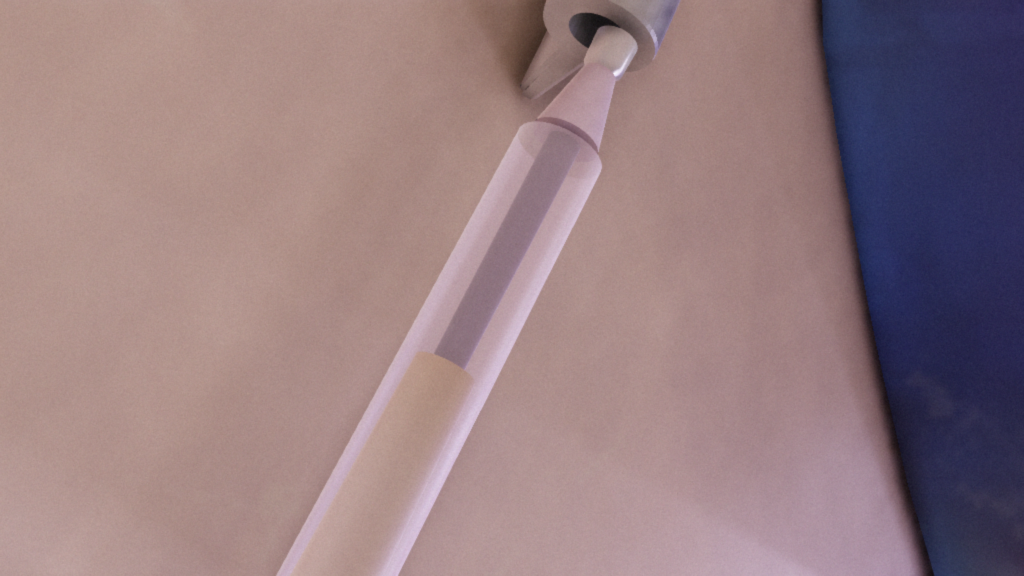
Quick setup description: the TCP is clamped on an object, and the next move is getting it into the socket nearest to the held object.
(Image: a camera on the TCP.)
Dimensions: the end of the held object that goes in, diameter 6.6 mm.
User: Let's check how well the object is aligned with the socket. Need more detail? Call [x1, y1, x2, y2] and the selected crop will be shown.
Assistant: [410, 0, 730, 320]
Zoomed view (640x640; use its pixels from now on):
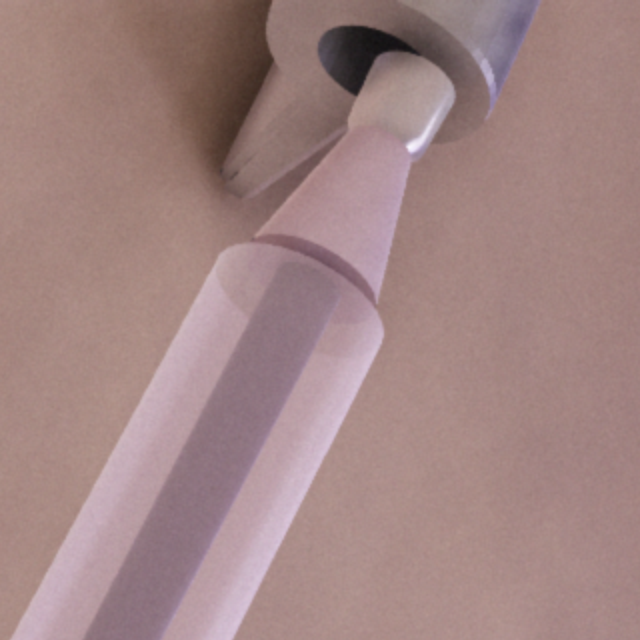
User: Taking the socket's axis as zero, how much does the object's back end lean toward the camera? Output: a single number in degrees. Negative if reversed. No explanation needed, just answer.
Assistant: 1
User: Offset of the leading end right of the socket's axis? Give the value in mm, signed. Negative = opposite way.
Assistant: 2.3
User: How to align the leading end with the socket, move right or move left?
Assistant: Left
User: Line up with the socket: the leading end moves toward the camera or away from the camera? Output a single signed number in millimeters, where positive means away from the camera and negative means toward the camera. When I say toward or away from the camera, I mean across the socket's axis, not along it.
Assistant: 2.0
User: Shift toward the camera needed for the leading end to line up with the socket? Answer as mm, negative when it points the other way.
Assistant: -2.0
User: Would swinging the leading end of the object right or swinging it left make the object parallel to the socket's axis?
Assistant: Left
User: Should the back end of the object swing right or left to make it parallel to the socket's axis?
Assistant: Right
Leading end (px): x=413, y=82
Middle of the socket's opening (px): x=376, y=68
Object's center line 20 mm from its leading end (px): x=269, y=359
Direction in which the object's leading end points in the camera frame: [0.43, -0.83, 0.35]
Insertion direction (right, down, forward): [0.39, -0.86, 0.33]
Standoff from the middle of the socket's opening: 1.1 mm
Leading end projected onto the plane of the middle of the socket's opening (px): x=420, y=67
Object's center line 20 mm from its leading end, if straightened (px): x=281, y=368
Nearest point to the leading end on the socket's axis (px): x=370, y=82
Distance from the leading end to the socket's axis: 3.0 mm
